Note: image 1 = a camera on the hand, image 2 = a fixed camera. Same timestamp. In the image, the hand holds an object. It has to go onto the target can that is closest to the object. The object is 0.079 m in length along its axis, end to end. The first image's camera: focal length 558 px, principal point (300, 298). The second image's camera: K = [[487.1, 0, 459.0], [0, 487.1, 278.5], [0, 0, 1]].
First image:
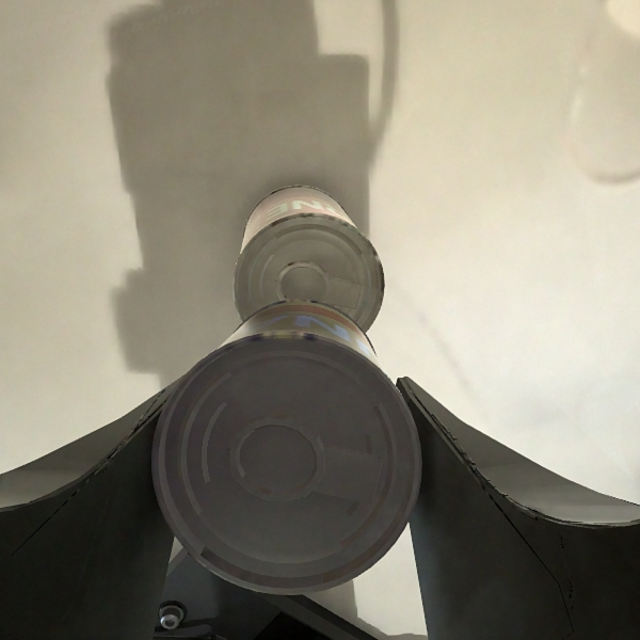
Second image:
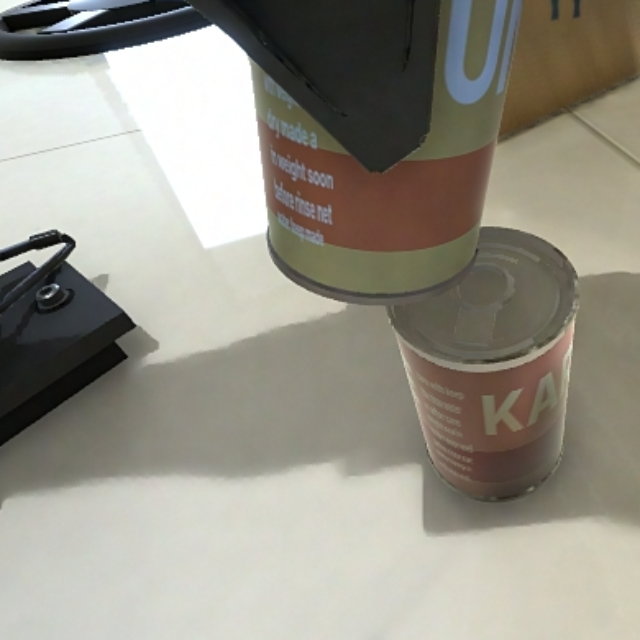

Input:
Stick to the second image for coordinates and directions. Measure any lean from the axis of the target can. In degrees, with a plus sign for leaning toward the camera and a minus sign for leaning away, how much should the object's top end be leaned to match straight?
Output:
+3.2°
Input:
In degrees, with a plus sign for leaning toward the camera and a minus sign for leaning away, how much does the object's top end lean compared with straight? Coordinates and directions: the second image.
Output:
-3.2°
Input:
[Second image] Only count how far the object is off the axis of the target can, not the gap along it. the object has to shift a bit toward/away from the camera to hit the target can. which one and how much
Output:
toward, 7 mm
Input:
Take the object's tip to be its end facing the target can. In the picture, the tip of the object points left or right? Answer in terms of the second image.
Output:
left
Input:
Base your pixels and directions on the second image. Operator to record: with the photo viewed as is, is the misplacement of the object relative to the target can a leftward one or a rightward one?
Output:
Leftward
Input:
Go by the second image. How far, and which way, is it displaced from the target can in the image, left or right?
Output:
26 mm left
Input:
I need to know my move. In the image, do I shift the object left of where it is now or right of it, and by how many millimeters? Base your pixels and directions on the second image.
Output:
Right of it, 26 mm
